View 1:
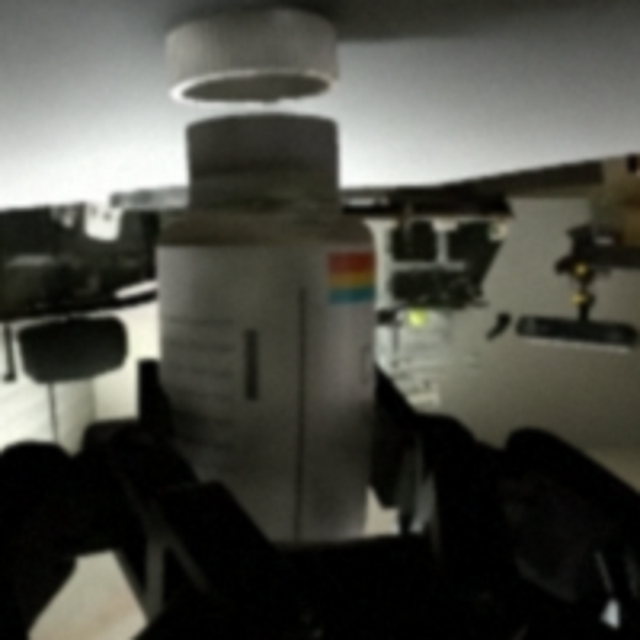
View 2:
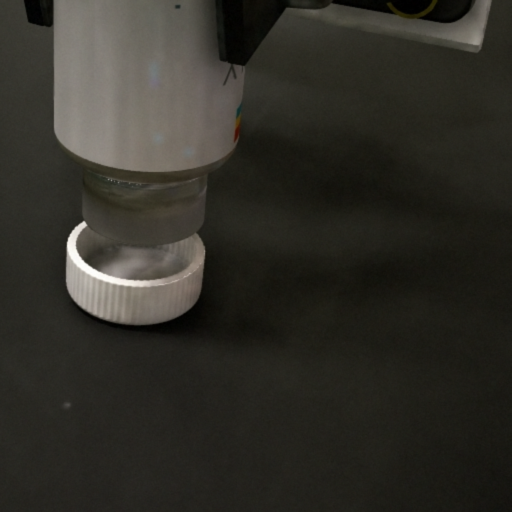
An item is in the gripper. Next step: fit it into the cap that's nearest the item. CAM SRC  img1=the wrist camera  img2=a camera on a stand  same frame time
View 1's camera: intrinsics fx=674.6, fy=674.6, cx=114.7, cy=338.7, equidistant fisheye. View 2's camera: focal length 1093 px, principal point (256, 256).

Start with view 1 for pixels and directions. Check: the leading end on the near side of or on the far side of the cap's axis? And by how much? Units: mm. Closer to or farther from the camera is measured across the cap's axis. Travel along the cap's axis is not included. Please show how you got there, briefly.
View 1: leading end at (261, 127), cap at (254, 90)
View 2: leading end at (143, 213), cap at (136, 245)
Let g be the gap along the axis, d the offset away from view 1's camera, and s the offset to the right in view 1
s ≈ 0.8 mm
In view 1 it looks 8.6 mm out along the axis: 0.98 g + 0.19 d = 8.6
In view 2 it looks 9.3 mm out along the axis: 0.83 g - 0.54 d - 0.12 s = 9.3
Solving: g = 9.4 mm, d = -3.0 mm
Answer: near side, 3.0 mm

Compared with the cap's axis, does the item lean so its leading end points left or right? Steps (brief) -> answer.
Leading end at (261, 127)
50 mm back along its center line: (267, 344)
If it were straight, that would be at (273, 344)
The difference has a component of 6.1 px left
At about 4.29 px/mm, that's 6.1 / 4.29 = 1.4 mm
Its rear end leans asin(1.4 / 50) = 2° that way, so its leading end points right
Answer: right

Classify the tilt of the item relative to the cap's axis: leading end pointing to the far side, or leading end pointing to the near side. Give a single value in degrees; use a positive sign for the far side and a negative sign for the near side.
1

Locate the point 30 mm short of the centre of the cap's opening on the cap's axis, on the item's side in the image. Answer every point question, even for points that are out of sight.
(264, 217)

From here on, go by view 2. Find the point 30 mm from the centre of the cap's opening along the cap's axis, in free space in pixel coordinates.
(142, 154)

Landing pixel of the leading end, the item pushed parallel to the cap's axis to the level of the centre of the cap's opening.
(141, 240)

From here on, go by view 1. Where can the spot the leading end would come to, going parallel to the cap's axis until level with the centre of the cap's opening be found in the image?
(258, 87)
